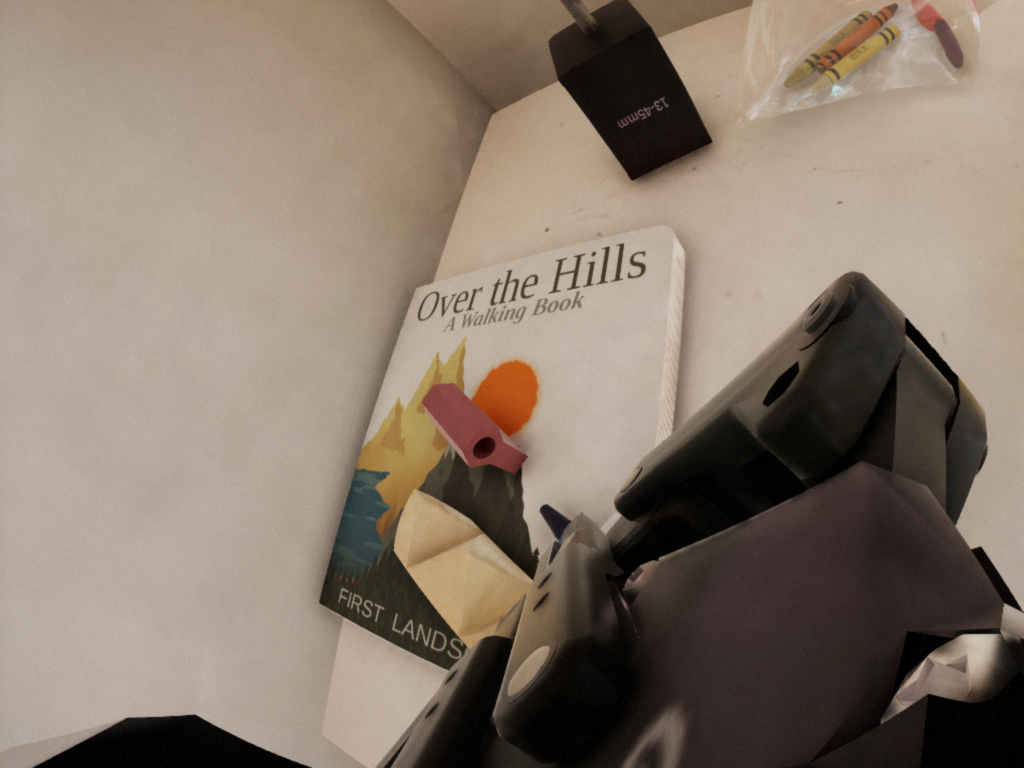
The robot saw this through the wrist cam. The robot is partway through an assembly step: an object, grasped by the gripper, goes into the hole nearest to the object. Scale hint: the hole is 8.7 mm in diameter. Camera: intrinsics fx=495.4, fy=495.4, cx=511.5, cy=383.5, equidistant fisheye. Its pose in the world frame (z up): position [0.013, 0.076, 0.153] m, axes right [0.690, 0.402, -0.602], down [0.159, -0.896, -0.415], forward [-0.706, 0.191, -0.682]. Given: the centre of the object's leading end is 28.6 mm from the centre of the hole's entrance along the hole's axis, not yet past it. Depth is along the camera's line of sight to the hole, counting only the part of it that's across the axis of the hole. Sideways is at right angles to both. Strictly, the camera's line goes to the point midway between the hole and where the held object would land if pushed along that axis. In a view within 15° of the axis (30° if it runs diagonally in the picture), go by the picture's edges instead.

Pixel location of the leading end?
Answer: [543, 507]
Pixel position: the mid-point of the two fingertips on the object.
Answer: [587, 556]
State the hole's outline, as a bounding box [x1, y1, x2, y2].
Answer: [473, 437, 495, 458]
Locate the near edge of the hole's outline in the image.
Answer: [478, 441]
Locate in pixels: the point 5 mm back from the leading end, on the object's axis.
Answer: [552, 517]
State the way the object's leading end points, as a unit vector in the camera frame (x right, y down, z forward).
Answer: [-0.56, -0.49, 0.67]
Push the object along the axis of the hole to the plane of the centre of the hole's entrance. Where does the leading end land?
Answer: [496, 458]
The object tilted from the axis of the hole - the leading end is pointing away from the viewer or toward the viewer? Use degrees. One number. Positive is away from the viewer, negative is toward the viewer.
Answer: -5
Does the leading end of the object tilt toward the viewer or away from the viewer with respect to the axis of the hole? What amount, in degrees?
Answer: Toward, 5°
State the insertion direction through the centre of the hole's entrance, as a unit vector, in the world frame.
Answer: [-0.95, 0.32, 0.00]
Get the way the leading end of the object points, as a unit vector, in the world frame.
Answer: [-0.94, 0.34, 0.08]
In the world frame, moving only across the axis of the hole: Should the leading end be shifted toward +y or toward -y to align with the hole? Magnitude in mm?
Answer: +y, 1.2 mm
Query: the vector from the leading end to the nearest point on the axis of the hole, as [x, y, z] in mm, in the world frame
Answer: [0.4, 1.2, 7.8]
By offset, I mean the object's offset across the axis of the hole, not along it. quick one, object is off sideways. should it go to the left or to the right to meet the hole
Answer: to the left
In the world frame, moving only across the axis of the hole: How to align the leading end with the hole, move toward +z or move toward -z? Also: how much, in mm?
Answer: +z, 7.8 mm
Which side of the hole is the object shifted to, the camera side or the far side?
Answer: The far side, 7.9 mm.
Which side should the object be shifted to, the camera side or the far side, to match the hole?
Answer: The camera side, 7.9 mm.
